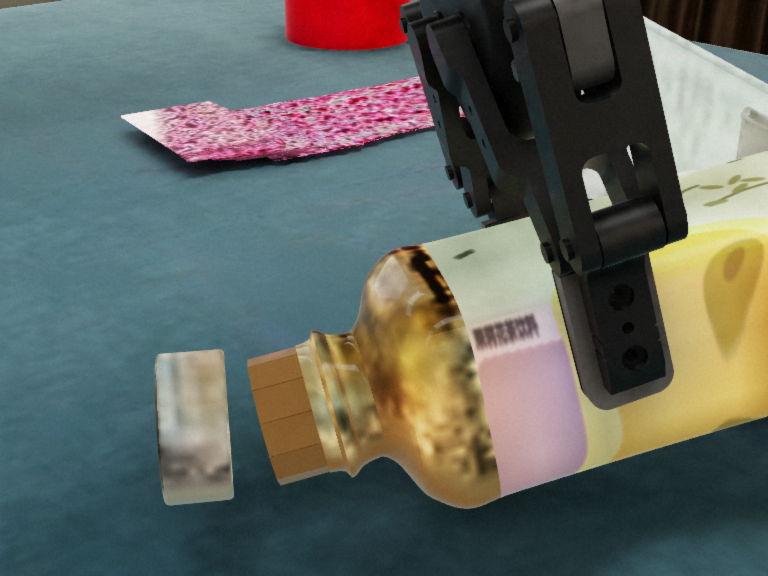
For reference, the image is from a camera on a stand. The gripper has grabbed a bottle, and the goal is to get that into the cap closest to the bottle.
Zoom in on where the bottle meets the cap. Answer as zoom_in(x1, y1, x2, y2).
zoom_in(180, 116, 640, 576)
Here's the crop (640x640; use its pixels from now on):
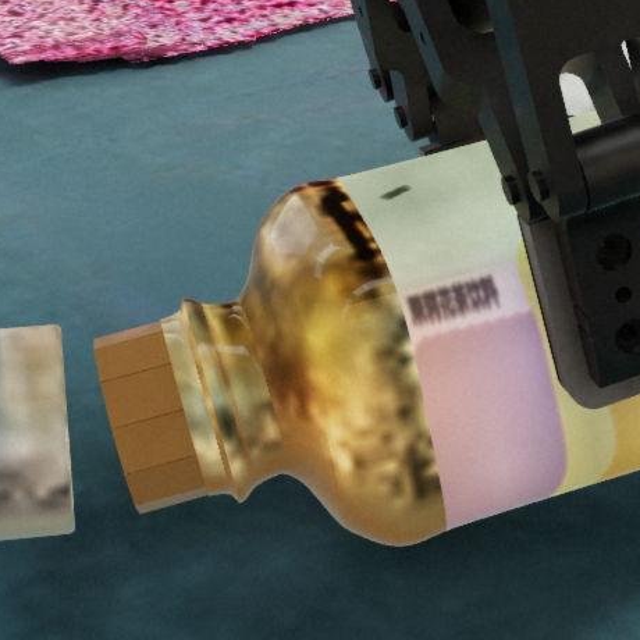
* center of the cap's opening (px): x=68, y=428
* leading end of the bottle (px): x=116, y=426
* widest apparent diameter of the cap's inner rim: 187 px
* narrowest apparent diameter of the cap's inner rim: 0 px
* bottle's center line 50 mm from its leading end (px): x=362, y=356
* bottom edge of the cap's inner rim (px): x=74, y=523
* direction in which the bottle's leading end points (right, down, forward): [-0.96, 0.27, -0.08]
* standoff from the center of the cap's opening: 9 mm
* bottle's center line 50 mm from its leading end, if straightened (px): x=367, y=404
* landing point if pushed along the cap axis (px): x=68, y=430
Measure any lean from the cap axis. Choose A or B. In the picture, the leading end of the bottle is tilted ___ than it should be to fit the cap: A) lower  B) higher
A
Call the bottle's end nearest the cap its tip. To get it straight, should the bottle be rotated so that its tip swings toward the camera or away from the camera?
Toward the camera
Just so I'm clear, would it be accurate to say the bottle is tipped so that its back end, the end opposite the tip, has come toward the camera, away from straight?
Yes
